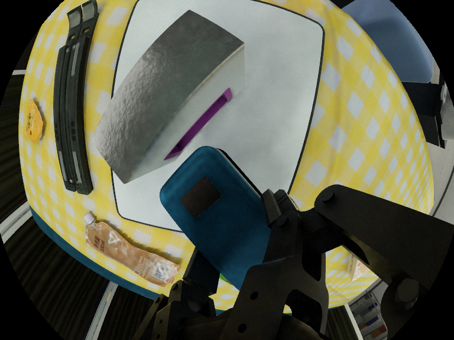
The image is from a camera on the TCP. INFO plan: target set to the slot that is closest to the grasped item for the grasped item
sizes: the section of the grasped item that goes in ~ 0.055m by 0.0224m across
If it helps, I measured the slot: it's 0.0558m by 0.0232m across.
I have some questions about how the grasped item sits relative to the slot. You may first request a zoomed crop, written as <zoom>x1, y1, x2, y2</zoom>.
<zoom>40, 0, 300, 260</zoom>
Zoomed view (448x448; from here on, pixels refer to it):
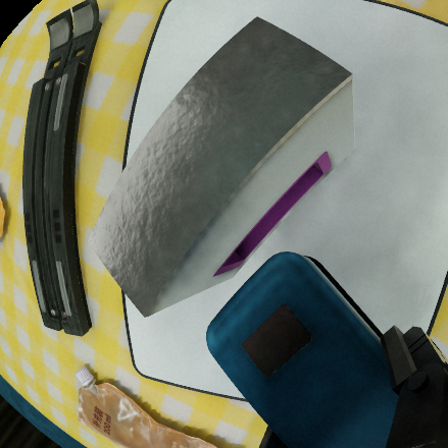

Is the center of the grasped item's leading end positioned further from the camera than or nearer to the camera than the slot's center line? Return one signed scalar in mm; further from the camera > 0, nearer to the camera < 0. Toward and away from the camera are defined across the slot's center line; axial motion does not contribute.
-1.8

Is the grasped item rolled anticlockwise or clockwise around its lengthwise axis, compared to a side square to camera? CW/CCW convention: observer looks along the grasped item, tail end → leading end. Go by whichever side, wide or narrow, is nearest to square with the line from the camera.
Anticlockwise

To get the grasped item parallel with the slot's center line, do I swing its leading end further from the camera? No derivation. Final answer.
No

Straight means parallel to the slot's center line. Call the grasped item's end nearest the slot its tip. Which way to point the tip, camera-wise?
Toward the camera.

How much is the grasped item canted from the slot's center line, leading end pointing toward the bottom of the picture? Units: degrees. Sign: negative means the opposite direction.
-5.0

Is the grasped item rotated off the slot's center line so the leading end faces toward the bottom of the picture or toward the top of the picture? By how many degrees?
Up, 5.0°
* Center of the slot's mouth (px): (274, 216)
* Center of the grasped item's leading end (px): (249, 289)
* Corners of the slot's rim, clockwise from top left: (317, 161), (324, 173), (243, 260), (221, 267)
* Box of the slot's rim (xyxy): [221, 161, 324, 267]
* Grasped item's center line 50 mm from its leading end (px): (330, 387)

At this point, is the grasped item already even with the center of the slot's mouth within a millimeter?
No
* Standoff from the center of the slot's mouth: 14.8 mm
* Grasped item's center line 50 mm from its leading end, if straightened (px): (337, 373)
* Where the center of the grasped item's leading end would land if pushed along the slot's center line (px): (225, 264)
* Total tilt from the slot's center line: 13.3°
